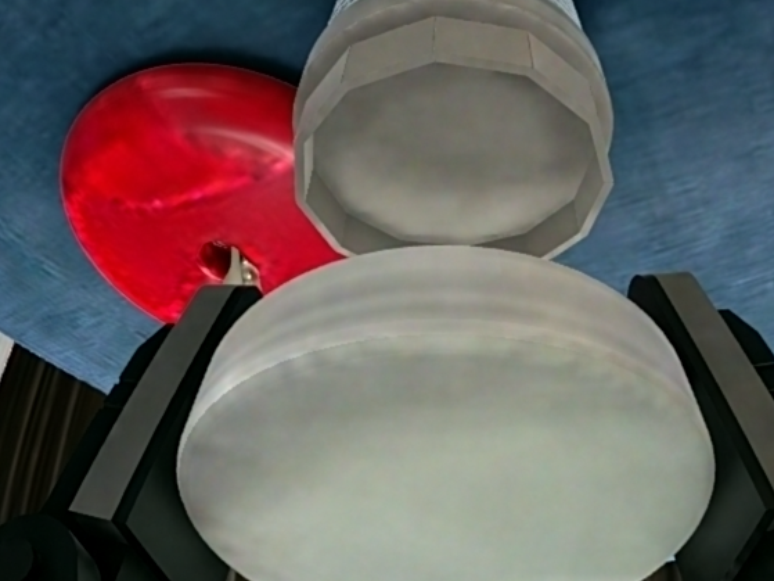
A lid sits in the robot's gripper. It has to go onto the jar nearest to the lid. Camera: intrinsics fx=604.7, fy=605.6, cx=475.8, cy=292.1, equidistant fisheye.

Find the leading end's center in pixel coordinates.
(445, 452)
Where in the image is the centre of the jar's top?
(450, 190)
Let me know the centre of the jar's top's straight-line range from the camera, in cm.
8.6 cm
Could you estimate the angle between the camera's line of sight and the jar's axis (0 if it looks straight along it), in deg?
45.1
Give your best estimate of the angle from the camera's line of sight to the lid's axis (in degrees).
51.7
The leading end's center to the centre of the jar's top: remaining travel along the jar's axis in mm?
38.4 mm
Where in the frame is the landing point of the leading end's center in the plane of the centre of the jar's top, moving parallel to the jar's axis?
(449, 191)
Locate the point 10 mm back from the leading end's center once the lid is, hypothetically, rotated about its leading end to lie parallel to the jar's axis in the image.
(445, 543)
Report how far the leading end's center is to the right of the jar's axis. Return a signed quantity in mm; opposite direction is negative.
-0.2
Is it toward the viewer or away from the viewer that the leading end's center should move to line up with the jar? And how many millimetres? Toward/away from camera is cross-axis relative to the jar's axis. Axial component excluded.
0.3 mm toward
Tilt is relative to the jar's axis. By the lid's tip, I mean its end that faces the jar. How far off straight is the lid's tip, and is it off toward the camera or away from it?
18.2°, away from the camera
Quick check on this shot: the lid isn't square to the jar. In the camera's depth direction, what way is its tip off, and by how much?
Away from the camera, 18.2°
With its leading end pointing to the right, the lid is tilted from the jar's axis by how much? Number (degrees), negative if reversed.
-0.5
